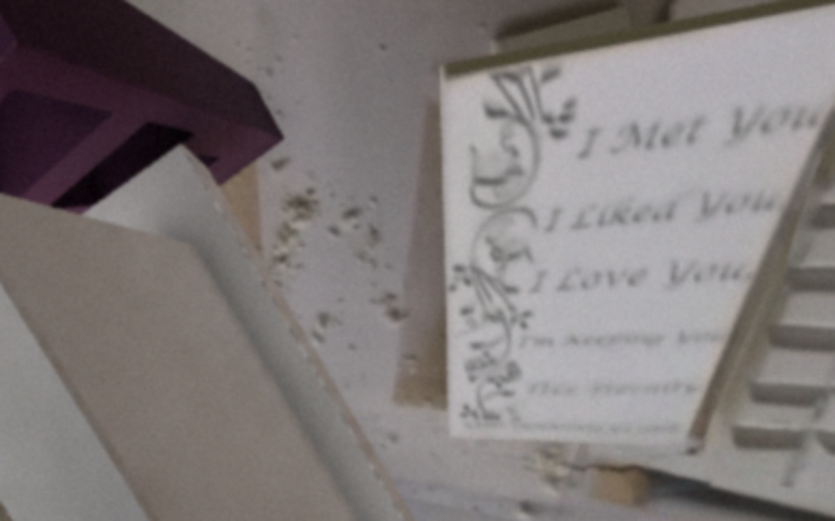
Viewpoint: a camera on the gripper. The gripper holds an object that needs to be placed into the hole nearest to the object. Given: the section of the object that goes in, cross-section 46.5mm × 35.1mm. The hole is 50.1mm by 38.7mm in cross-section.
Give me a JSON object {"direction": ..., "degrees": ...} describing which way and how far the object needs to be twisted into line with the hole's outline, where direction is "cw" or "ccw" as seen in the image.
{"direction": "ccw", "degrees": 12}
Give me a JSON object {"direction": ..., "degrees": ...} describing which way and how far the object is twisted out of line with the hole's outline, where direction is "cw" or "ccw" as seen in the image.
{"direction": "cw", "degrees": 12}
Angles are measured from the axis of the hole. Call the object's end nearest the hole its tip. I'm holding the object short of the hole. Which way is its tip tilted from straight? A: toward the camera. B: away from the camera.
B
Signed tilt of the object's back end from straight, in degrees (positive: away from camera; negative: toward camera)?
-5°
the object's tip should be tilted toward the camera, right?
yes
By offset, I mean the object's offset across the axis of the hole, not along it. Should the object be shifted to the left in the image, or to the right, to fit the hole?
It should be shifted to the left.
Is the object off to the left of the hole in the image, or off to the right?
It's off to the right.
